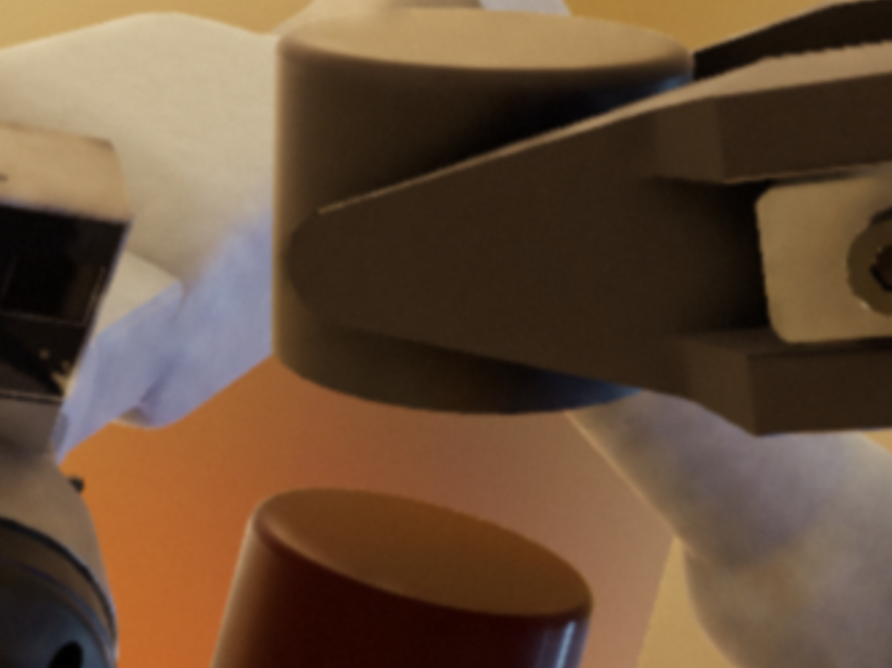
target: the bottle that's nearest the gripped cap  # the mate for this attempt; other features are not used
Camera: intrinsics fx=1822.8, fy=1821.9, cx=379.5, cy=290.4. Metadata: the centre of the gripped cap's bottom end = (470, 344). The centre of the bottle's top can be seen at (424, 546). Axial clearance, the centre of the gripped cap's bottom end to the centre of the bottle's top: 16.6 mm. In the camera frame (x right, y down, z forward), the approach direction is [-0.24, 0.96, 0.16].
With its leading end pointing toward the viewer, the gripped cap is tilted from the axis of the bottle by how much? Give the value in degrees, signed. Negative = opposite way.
-9

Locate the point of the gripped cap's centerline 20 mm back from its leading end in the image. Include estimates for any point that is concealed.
(481, 89)

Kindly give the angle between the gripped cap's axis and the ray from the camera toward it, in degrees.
72°

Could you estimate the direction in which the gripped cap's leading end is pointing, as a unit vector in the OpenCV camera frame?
[-0.03, 0.96, 0.29]

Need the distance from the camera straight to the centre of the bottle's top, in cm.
14.5 cm

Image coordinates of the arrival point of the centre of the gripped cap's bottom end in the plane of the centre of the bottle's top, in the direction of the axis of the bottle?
(418, 544)

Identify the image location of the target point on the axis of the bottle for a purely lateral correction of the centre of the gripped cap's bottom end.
(477, 346)
